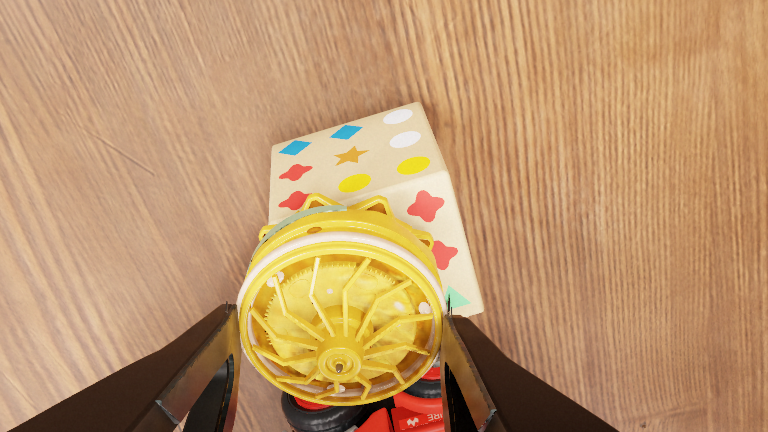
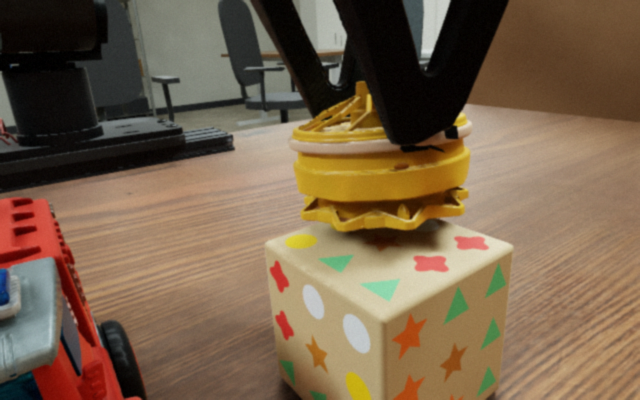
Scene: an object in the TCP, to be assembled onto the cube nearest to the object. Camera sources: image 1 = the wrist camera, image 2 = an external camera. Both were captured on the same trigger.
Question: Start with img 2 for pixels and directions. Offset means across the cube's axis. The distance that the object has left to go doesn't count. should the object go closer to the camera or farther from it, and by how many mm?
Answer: closer to the camera, 12 mm
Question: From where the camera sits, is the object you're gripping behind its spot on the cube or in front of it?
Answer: Behind
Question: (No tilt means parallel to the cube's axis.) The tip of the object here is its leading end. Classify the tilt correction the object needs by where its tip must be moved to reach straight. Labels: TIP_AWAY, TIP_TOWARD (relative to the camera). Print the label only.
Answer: TIP_AWAY
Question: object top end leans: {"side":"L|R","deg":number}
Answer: {"side":"L","deg":4}
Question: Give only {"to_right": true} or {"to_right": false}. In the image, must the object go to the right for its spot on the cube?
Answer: {"to_right": true}
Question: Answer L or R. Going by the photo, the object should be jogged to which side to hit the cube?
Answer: R
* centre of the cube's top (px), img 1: (383, 272)
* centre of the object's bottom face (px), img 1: (345, 271)
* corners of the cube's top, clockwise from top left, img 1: (267, 226), (448, 170), (487, 313), (326, 361)
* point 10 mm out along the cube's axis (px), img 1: (388, 293)
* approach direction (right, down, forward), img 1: [-0.12, -0.50, 0.86]
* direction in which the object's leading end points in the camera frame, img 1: [-0.01, -0.51, 0.86]
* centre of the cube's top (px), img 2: (384, 241)
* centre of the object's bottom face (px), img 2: (382, 204)
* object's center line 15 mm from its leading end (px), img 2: (379, 155)
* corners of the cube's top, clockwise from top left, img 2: (262, 239), (384, 197), (517, 243), (383, 318)
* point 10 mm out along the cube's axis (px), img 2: (384, 208)
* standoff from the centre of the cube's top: 6 mm
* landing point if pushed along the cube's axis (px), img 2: (382, 223)
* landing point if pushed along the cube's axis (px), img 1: (344, 258)
